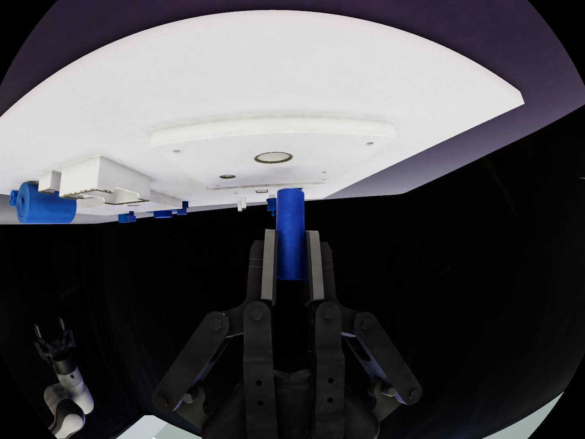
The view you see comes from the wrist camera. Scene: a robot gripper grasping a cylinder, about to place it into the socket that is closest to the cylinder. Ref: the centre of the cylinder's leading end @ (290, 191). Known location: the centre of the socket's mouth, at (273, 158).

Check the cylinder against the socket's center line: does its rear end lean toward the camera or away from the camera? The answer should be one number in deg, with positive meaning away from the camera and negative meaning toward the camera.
-9
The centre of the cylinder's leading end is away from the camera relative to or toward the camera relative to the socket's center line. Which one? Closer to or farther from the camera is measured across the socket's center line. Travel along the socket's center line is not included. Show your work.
Leading end at (290, 191), socket at (273, 158)
Gap along the axis ≈ 17.5 mm
Pushed straight in, it lands at (288, 162)
Its miss has a component of 5.1 px away from the camera
Scale that way ≈ 0.5 px/mm
Offset = 5.1 / 0.5 = 10.2 mm
=> away
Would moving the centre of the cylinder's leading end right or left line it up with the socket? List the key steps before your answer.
Leading end at (290, 191), socket at (273, 158)
Gap along the axis ≈ 17.5 mm
Pushed straight in, it lands at (288, 162)
Its miss has a component of 15.0 px right
Scale that way ≈ 1.78 px/mm
Offset = 15.0 / 1.78 = 8.4 mm
=> left
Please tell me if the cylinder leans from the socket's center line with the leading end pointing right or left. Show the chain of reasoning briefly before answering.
Leading end at (290, 191)
30 mm back along its center line: (290, 244)
If it were straight, that would be at (293, 244)
The difference has a component of 4.1 px left
At about 1.79 px/mm, that's 4.1 / 1.79 = 2.3 mm
Its rear end leans asin(2.3 / 30) = 4° that way, so its leading end points right
=> right
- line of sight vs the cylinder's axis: 73°
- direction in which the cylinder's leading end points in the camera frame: [0.01, -0.98, 0.18]
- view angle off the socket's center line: 73°
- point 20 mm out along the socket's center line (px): (275, 194)
